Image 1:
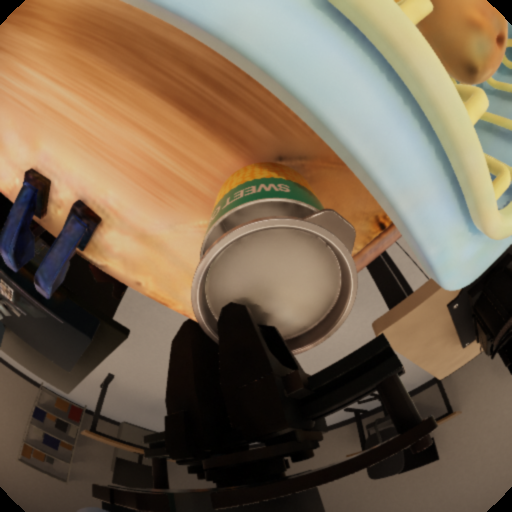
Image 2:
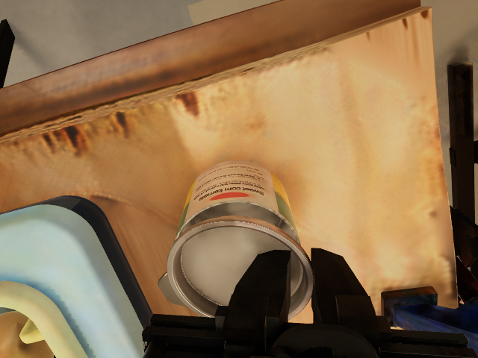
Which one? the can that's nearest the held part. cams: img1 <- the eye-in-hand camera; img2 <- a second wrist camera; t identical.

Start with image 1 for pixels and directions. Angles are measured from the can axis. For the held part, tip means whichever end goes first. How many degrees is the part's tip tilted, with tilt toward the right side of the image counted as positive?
-3.6°

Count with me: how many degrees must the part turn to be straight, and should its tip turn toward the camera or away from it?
11.4 degrees, toward the camera.

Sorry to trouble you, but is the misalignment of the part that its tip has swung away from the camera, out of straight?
Yes

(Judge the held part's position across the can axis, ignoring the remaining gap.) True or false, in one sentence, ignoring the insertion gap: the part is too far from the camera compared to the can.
True, it is too far from the camera.

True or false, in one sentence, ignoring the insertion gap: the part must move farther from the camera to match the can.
False, it must not move farther from the camera.
